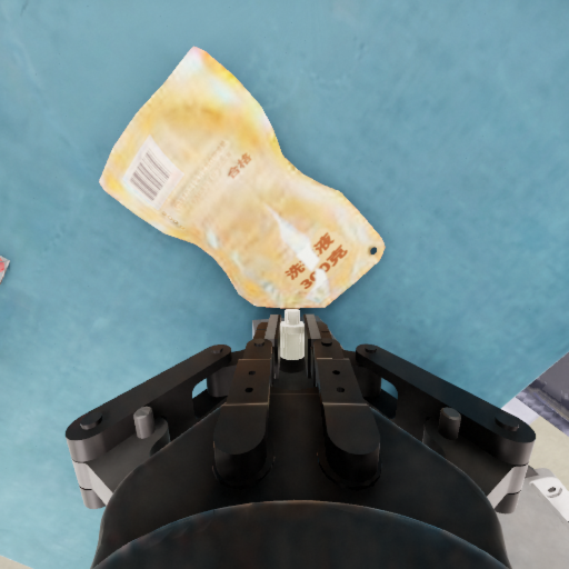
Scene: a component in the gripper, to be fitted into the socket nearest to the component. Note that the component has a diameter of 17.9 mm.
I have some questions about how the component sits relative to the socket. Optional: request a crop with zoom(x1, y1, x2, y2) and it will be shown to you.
zoom(230, 290, 350, 410)
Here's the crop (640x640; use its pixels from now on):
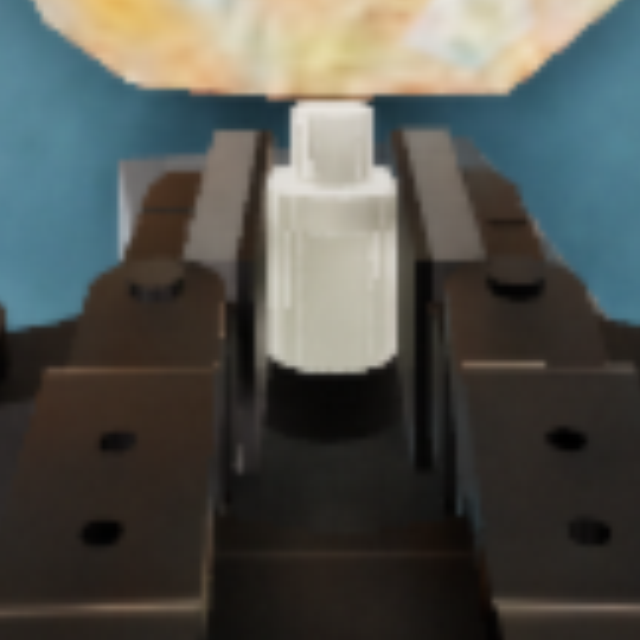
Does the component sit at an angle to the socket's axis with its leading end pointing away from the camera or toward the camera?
toward
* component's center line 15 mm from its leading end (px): [332, 221]
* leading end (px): [330, 352]
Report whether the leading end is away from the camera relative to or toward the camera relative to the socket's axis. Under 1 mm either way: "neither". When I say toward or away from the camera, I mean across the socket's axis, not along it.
away
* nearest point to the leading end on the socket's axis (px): [326, 362]
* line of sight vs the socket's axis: 56°
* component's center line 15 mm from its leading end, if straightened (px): [333, 233]
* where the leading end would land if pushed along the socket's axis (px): [330, 380]
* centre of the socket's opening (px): [325, 390]
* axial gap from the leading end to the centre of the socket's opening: 4 mm
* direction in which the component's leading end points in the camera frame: [-0.01, 1.00, 0.06]
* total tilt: 13°
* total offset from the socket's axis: 2 mm
